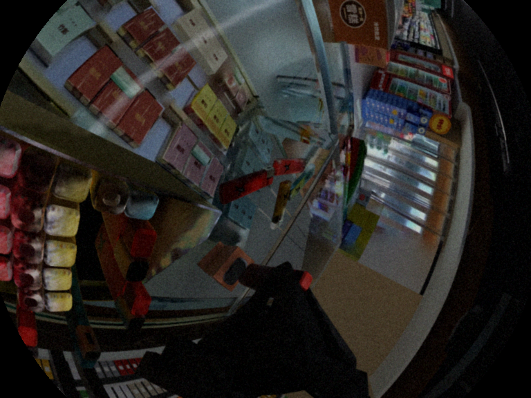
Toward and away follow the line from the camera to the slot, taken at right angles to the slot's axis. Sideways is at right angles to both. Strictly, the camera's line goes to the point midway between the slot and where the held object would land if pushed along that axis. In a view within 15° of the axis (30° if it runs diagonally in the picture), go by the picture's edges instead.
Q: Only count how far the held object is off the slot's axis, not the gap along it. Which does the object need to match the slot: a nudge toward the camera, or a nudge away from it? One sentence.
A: It needs a nudge toward the camera.
